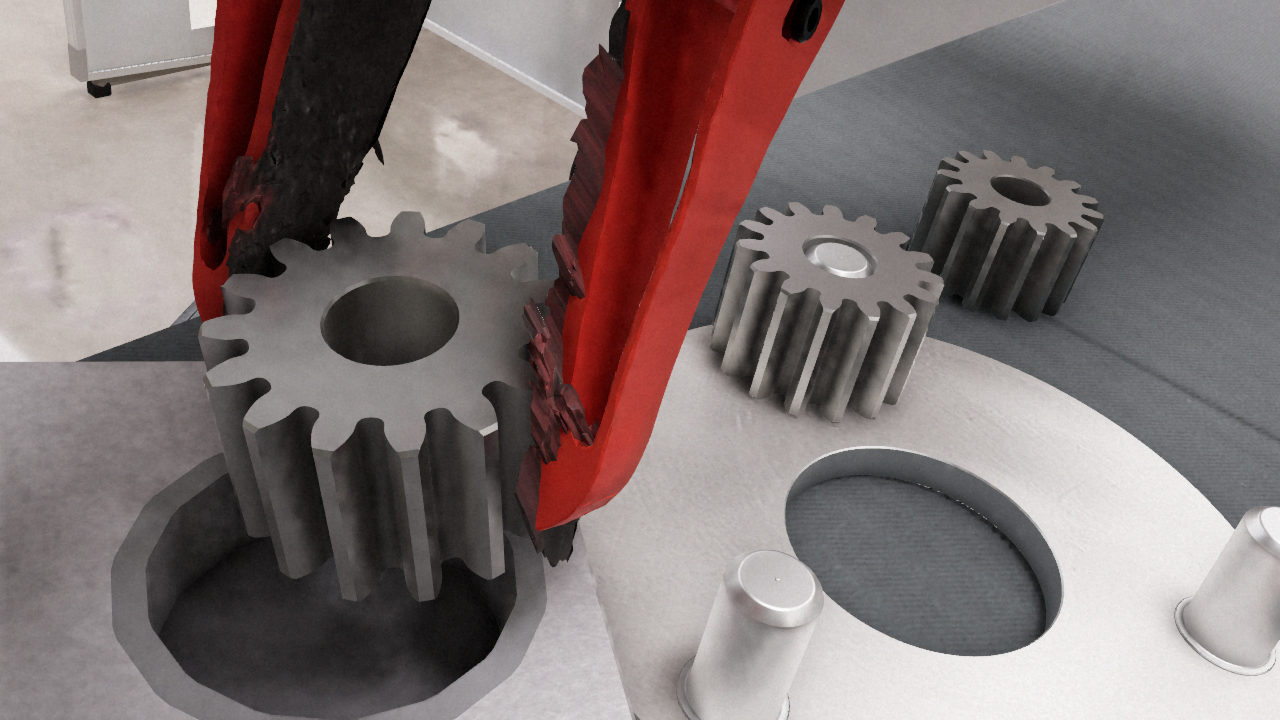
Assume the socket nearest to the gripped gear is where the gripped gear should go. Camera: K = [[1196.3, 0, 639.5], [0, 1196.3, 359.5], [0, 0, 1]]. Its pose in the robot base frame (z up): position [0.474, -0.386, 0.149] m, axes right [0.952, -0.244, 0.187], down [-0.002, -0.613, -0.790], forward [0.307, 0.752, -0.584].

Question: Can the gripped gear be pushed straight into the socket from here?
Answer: No. Tilt the gripped gear's top 9° right and 6° away from the camera, pivoting on its leading end. Shift the gripped gear 7.7 mm left and 11.0 mm towards the camera. Then slide it straight in.
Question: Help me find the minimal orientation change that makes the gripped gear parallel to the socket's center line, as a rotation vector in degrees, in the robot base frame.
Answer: [-4, 9, 0]
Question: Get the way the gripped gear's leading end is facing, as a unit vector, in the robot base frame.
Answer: [0.16, 0.08, -0.98]
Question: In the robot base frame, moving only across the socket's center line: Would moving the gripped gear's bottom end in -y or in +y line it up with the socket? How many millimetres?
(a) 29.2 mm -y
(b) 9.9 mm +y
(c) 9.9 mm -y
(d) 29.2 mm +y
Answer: c
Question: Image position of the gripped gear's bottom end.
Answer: [409, 468]
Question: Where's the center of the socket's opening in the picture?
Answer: [338, 568]
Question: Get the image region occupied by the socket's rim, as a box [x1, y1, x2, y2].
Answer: [146, 449, 516, 717]
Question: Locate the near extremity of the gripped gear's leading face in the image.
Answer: [404, 605]
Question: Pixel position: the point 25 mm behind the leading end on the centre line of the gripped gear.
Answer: [390, 323]
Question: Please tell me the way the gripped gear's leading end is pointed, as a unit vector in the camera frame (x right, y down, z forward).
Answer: [-0.05, 0.73, 0.68]
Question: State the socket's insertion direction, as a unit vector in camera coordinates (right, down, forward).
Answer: [-0.19, 0.79, 0.58]
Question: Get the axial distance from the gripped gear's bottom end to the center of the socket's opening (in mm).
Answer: 7.3 mm
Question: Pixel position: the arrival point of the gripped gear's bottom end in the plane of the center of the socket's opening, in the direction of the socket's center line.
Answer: [405, 509]
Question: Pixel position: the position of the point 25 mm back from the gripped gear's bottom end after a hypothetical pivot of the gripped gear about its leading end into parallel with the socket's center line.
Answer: [424, 310]
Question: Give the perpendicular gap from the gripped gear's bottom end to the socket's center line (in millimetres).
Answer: 13.4 mm
